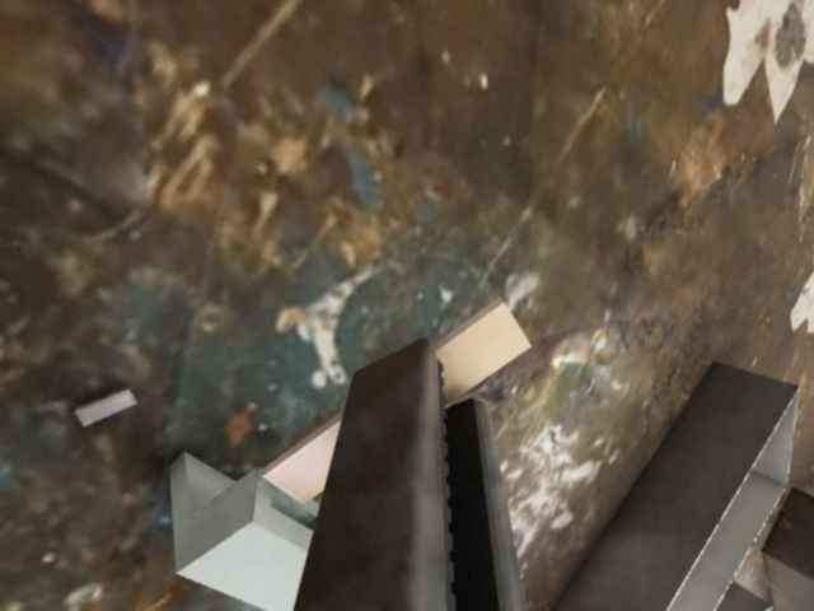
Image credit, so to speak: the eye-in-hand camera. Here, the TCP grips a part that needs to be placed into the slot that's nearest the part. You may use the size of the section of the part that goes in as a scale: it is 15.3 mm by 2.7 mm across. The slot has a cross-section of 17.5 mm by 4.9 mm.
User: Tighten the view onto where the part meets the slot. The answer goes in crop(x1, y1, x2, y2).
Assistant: crop(200, 380, 400, 580)
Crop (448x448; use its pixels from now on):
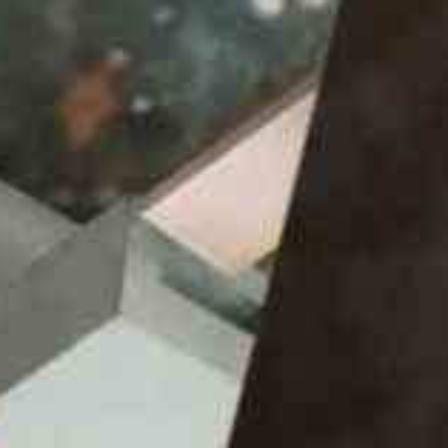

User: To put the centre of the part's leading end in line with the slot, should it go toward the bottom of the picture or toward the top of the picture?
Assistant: down

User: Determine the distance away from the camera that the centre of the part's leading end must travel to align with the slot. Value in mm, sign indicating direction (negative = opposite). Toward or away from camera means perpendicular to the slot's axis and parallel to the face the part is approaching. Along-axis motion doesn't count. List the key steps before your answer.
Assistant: Leading end at (187, 238), slot at (213, 295)
Gap along the axis ≈ 3.6 mm
Pushed straight in, it lands at (163, 254)
Its miss has a component of 24.6 px nearer to the camera
Scale that way ≈ 5.33 px/mm
Offset = 24.6 / 5.33 = 4.6 mm
Answer: 4.6

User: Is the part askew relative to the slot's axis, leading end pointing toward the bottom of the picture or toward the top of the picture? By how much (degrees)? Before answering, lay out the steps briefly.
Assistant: Leading end at (187, 238)
10 mm back along its center line: (252, 192)
If it were straight, that would be at (252, 193)
The difference has a component of 0.4 px toward the top of the picture
At about 8.85 px/mm, that's 0.4 / 8.85 = 0.0 mm
Its rear end leans asin(0.0 / 10) = 0° that way
Answer: 0 deg
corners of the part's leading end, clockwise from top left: (140, 198), (231, 258), (231, 277), (138, 217)
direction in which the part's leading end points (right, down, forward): [-0.80, 0.59, 0.14]
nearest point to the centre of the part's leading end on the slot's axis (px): (236, 279)
